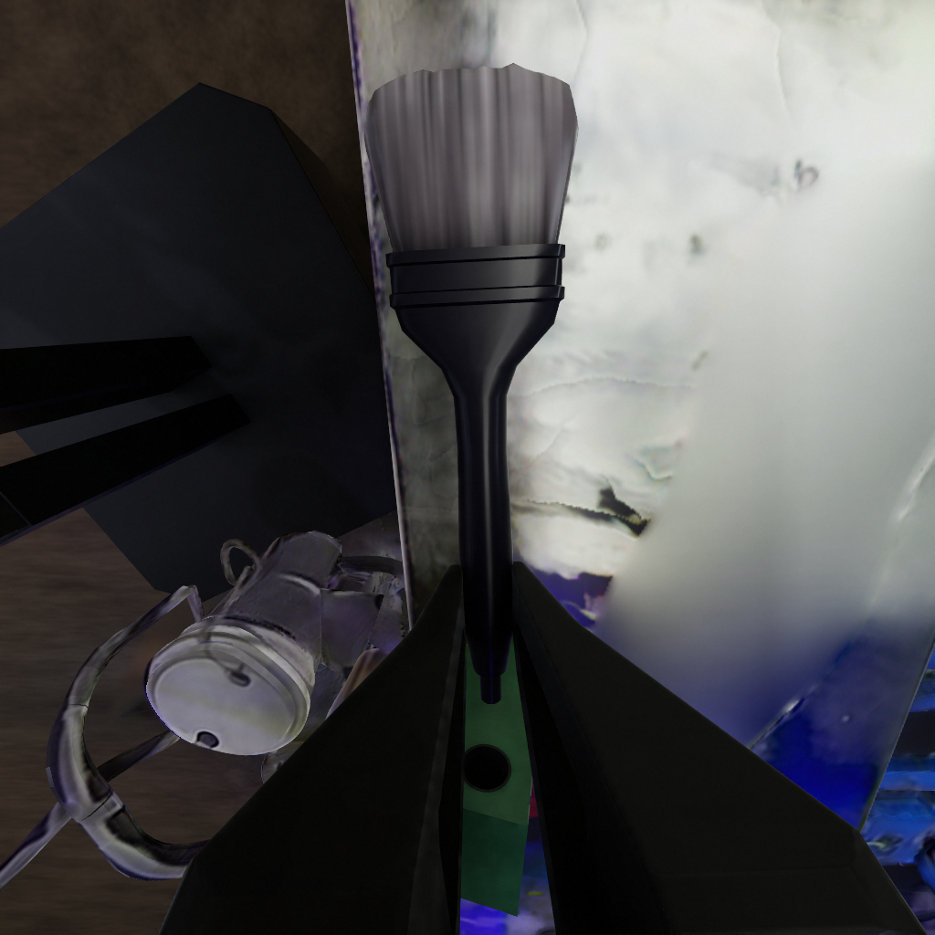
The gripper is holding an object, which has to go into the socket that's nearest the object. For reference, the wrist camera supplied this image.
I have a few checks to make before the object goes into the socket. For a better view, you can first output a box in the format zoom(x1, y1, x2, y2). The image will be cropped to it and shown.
zoom(310, 520, 660, 870)
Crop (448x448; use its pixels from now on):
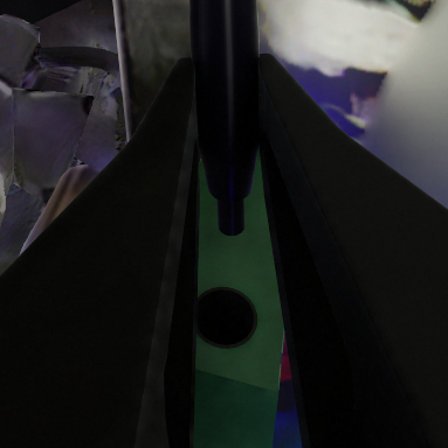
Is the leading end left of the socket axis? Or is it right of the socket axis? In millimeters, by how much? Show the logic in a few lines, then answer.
Leading end at [231, 225], socket at [224, 316]
Gap along the axis ≈ 27.0 mm
Pushed straight in, it lands at [225, 317]
Its miss has a component of 0.9 px right
Scale that way ≈ 4.46 px/mm
Offset = 0.9 / 4.46 = 0.2 mm
Answer: Right, 0.2 mm
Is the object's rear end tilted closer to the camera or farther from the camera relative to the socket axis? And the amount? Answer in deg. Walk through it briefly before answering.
If it were straight, the object would be seen about 43° from end-on
It's seen about 46° from end-on
Its rear end leans 46 - 43 = 3° farther from the camera, so its leading end points closer to the camera
Answer: Farther, 3 deg
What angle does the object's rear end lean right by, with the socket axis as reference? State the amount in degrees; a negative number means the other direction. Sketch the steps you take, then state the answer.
Leading end at [231, 225]
30 mm back along its center line: [226, 100]
If it were straight, that would be at [239, 105]
The difference has a component of 13.1 px left
At about 5.21 px/mm, that's 13.1 / 5.21 = 2.5 mm
Its rear end leans asin(2.5 / 30) = 5° that way, so its leading end points right
Answer: -5
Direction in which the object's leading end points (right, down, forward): [0.05, 0.96, 0.28]
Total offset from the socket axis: 0.3 mm
